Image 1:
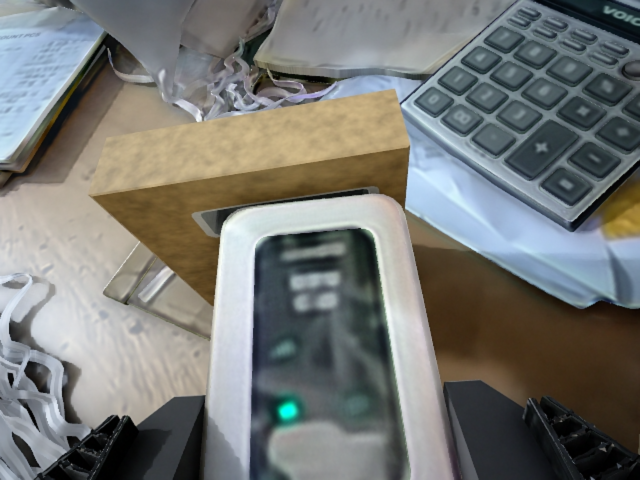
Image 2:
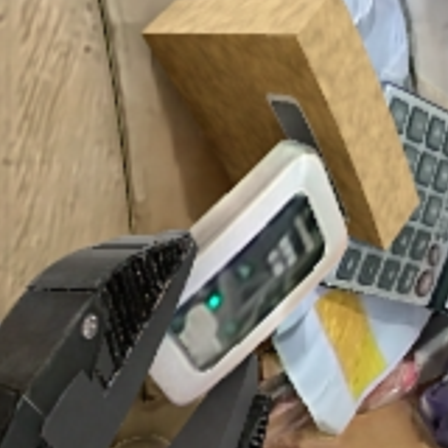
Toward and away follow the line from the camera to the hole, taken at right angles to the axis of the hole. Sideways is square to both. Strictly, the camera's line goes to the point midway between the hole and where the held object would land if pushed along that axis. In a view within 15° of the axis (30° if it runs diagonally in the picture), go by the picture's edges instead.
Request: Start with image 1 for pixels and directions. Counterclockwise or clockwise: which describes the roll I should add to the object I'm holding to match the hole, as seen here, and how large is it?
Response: Counterclockwise, 2°.

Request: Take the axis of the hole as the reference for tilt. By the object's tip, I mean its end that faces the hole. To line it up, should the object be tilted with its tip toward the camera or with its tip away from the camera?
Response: Tilt it 3° with its tip away from the camera.

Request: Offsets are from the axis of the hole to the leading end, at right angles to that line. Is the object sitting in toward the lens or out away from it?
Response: in

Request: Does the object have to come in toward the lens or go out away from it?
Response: out

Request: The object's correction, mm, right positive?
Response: -9 mm

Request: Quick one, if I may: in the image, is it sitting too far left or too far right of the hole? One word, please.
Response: right
